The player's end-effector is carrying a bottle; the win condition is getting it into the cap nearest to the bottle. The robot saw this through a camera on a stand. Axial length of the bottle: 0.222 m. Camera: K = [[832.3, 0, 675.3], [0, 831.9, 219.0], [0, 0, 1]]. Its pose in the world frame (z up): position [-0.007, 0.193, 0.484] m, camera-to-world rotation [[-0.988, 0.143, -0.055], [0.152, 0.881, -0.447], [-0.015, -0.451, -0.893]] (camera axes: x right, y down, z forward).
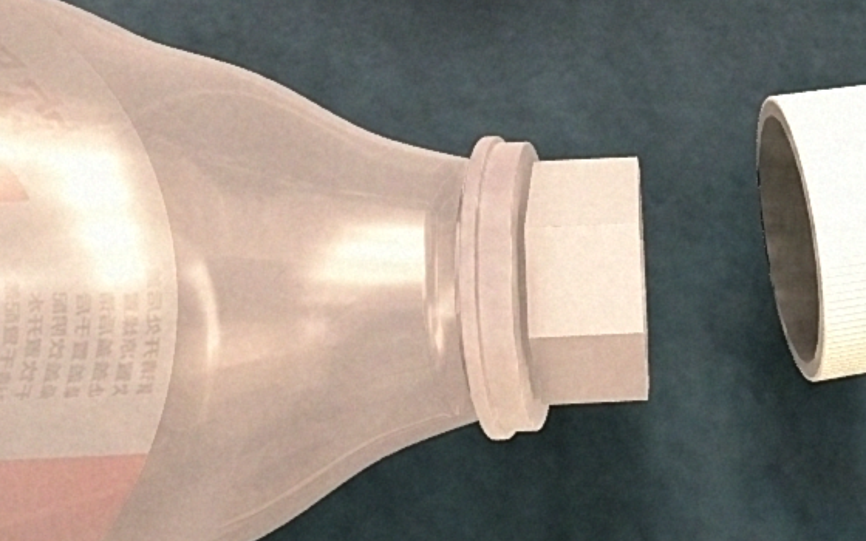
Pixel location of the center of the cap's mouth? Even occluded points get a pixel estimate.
[786, 238]

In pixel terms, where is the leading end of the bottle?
[644, 277]

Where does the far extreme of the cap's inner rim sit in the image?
[767, 242]

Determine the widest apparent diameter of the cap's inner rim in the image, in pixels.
250 px

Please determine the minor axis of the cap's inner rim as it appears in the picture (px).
46 px

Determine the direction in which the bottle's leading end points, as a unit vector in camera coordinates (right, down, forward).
[1.00, -0.05, 0.02]

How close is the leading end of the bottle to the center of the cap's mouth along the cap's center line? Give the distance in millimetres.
16 mm

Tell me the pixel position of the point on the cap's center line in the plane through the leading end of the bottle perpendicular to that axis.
[641, 260]

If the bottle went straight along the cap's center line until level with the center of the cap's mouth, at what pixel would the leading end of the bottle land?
[793, 254]

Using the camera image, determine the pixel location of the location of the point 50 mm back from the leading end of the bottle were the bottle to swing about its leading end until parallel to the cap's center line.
[169, 347]

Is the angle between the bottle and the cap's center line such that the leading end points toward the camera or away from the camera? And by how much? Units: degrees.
toward, 2 deg

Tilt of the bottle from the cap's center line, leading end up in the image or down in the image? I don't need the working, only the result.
down

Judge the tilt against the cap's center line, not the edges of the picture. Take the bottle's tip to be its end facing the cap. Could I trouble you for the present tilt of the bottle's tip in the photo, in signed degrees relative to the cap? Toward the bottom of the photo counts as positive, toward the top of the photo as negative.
+6°

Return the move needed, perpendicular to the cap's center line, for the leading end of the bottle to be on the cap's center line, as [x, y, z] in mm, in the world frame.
[0.0, -2.8, -1.7]

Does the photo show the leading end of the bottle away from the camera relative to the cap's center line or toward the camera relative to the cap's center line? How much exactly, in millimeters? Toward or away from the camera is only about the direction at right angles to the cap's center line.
toward, 3 mm

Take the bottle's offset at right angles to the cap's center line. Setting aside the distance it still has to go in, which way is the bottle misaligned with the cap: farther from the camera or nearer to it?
Nearer

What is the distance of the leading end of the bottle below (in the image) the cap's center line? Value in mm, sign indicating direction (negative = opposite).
2
